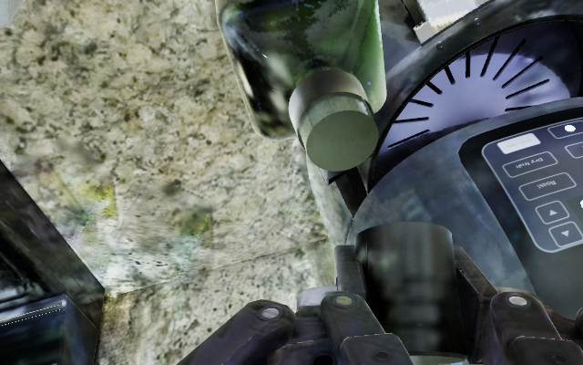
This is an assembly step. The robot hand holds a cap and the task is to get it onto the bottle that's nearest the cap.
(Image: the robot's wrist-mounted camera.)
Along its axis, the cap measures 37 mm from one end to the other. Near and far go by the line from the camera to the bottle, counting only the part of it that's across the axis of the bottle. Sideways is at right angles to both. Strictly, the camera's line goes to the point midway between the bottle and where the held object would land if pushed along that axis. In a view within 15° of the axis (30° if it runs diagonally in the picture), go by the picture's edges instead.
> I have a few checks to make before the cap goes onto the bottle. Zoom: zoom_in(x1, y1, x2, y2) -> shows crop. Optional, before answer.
zoom_in(190, 5, 550, 365)
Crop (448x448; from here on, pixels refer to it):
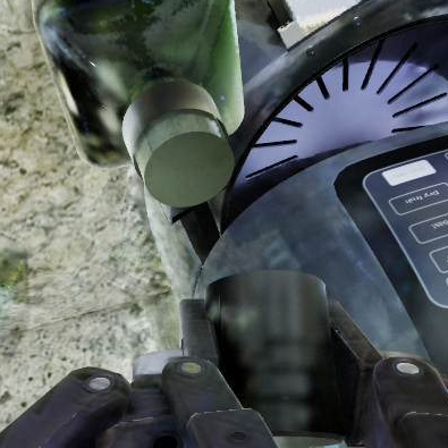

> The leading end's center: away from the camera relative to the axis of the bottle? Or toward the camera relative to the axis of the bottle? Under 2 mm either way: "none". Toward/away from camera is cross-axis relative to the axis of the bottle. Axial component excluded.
away

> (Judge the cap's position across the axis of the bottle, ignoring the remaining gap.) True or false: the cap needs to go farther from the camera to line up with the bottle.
False

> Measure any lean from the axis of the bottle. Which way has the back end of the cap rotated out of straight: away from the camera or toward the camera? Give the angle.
Away from the camera, 19°

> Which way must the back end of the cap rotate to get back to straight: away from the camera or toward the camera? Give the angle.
Toward the camera, 19°

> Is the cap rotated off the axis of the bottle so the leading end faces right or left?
right

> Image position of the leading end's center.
[263, 290]

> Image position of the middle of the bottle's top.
[189, 171]

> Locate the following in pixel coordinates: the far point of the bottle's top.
[203, 202]

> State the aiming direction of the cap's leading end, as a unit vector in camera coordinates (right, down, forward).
[0.02, -0.90, 0.43]

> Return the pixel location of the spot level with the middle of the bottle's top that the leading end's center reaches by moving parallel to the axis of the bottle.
[220, 197]

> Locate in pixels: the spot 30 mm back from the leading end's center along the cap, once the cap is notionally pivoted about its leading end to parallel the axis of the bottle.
[308, 389]

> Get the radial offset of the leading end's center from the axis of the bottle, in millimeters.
15.4 mm
